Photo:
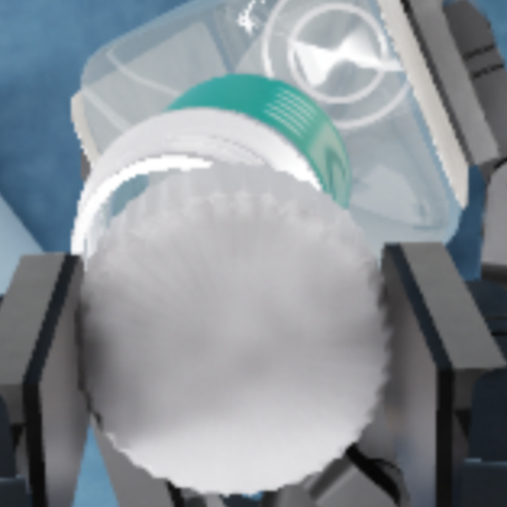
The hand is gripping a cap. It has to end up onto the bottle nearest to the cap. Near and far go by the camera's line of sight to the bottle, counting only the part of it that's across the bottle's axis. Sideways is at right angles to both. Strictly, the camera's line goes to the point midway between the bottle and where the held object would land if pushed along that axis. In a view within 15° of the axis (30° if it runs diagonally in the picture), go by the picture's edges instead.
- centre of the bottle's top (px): (180, 267)
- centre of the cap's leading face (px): (233, 306)
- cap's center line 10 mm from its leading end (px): (234, 337)
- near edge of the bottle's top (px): (236, 174)
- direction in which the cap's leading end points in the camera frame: [-0.03, -0.20, 0.98]
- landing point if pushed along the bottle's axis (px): (253, 268)
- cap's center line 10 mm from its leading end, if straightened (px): (217, 336)
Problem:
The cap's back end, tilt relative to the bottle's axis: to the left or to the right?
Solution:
right
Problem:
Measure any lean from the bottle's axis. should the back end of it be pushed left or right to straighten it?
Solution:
left
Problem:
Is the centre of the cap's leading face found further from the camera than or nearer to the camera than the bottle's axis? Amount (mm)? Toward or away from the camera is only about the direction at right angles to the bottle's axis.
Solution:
5.3 mm nearer
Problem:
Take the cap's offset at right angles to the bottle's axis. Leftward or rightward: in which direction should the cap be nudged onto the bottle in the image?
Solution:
Leftward
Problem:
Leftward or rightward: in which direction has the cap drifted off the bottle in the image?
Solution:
Rightward
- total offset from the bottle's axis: 9.9 mm
